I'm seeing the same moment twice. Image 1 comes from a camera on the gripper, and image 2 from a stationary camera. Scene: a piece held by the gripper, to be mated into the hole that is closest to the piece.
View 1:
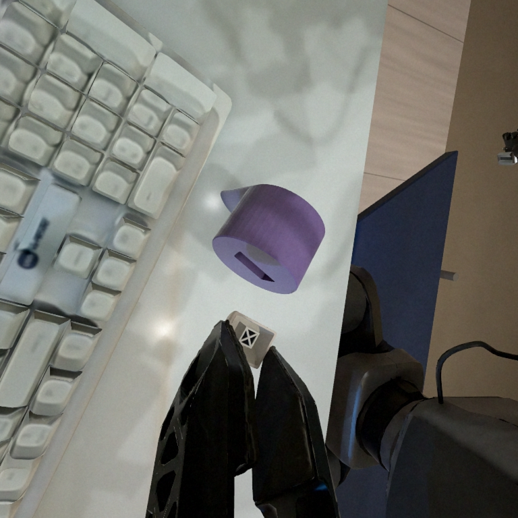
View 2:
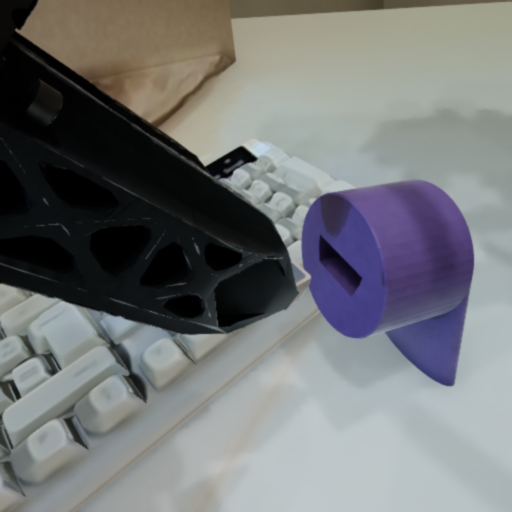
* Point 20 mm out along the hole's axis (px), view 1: (232, 302)
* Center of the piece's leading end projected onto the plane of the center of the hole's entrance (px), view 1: (277, 275)
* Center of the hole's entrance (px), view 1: (253, 267)
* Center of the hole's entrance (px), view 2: (337, 266)

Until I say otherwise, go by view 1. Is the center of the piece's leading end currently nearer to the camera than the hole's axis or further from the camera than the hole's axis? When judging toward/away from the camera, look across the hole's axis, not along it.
Nearer

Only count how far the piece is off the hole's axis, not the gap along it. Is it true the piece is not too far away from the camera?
Yes
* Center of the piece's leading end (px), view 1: (253, 319)
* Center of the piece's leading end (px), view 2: (286, 264)
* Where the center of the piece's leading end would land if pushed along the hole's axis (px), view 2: (357, 249)
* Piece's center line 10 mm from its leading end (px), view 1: (241, 340)
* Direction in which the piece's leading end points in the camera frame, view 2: [0.84, -0.42, 0.33]
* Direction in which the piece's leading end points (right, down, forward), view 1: [0.48, -0.86, 0.14]

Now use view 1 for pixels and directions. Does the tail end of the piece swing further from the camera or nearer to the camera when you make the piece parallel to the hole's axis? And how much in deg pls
Nearer, 14°
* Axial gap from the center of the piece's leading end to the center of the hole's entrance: 23.3 mm

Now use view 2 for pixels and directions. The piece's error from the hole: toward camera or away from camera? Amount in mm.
Toward camera, 13.3 mm.

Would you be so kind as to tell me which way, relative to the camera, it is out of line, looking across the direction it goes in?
Toward the camera
